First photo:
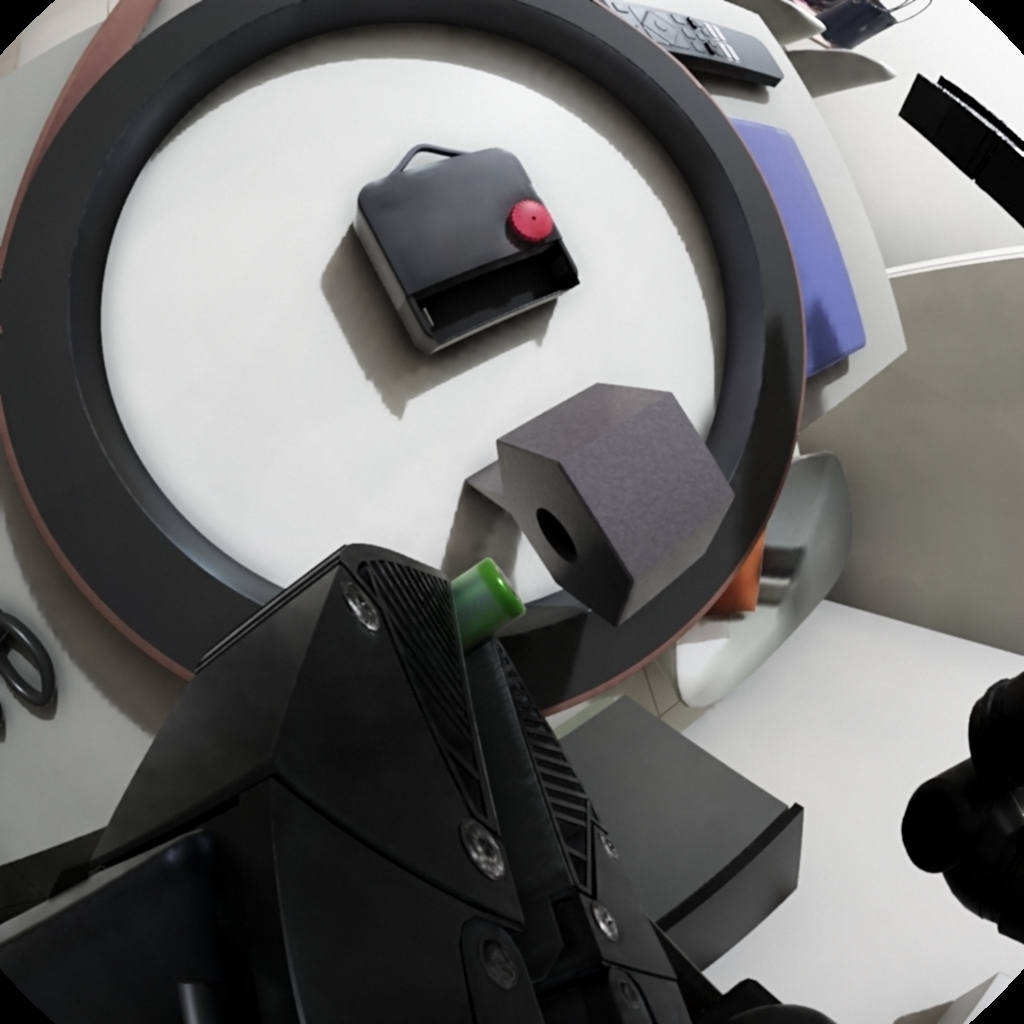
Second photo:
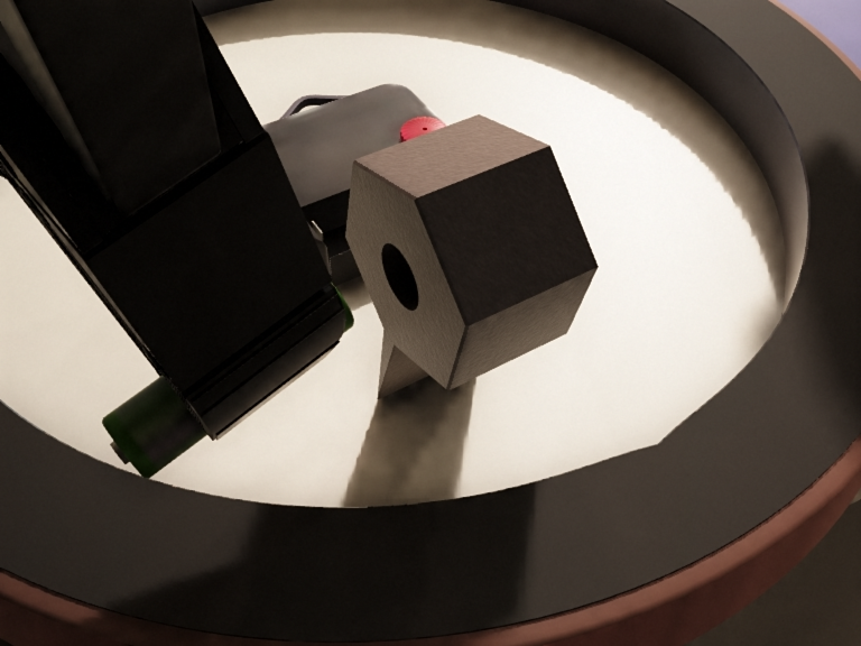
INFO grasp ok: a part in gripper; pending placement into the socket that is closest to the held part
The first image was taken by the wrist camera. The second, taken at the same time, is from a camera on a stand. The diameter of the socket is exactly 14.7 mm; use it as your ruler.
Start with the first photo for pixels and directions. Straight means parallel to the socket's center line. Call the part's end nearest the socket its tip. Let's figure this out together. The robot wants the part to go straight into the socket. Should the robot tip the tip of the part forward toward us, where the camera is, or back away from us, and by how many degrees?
Back away from us, 14.4 degrees.
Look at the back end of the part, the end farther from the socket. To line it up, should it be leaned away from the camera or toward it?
Toward it
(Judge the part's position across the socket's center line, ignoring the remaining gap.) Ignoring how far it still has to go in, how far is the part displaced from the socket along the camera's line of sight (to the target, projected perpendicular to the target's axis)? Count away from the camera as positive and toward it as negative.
-3 mm
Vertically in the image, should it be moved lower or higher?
Higher
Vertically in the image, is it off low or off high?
Low
